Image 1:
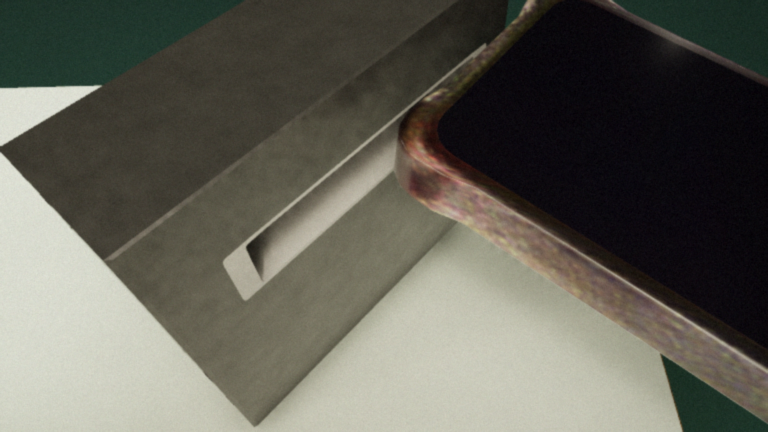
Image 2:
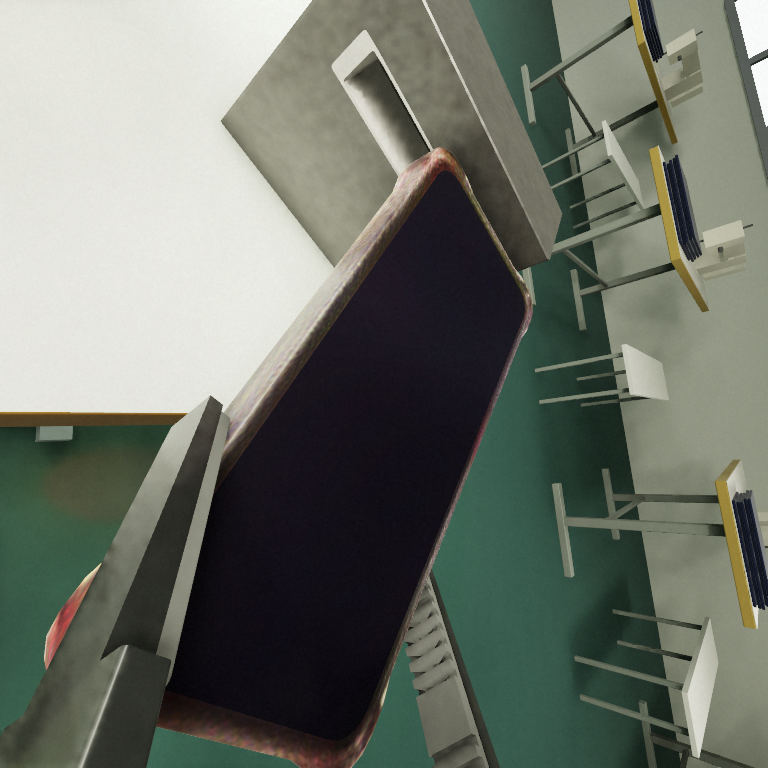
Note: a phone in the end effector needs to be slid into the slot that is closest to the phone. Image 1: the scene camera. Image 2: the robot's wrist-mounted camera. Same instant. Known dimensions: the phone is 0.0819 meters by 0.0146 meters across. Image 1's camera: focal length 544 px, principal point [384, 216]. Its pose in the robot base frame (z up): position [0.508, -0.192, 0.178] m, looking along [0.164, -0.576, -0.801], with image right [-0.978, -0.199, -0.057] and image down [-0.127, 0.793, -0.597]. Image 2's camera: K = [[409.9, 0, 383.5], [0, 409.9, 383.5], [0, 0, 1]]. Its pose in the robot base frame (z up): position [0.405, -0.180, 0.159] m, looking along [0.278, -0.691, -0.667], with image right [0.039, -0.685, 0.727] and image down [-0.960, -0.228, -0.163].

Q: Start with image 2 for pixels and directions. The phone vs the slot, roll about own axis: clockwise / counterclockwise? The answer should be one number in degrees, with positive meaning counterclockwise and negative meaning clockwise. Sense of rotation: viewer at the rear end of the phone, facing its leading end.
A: -1
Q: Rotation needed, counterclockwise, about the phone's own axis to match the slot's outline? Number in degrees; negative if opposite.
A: 1
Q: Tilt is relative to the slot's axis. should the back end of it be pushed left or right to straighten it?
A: right
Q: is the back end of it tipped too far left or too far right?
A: left
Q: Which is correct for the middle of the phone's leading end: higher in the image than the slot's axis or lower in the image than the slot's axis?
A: Lower
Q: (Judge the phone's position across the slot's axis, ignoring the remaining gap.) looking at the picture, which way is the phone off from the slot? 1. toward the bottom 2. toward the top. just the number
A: 1
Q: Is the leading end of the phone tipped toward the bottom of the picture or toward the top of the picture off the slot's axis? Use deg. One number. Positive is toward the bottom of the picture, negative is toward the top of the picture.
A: -8
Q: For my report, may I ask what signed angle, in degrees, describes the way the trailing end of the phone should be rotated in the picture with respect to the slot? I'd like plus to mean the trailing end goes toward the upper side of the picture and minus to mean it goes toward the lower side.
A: +8°
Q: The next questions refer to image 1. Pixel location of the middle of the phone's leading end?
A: [472, 64]
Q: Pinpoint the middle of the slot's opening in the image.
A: [375, 160]
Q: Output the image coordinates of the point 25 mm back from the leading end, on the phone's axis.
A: [555, 110]
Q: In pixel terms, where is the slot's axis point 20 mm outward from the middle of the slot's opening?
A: [435, 198]
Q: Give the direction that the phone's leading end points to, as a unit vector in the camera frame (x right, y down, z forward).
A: [-0.79, -0.54, 0.30]
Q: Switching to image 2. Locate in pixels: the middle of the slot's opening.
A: [419, 171]
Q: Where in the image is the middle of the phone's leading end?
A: [482, 235]
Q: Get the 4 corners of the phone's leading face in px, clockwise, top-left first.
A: [423, 165], [453, 148], [533, 295], [504, 301]
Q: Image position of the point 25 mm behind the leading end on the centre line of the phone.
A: [461, 274]
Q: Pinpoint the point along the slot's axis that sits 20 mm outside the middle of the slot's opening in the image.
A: [402, 192]
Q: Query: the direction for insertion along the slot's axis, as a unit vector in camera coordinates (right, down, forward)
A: [0.38, -0.71, 0.59]
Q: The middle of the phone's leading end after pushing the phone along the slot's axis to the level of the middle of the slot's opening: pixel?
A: [485, 229]
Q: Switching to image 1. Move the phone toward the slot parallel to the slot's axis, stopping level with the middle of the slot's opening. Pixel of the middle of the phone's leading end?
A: [456, 57]
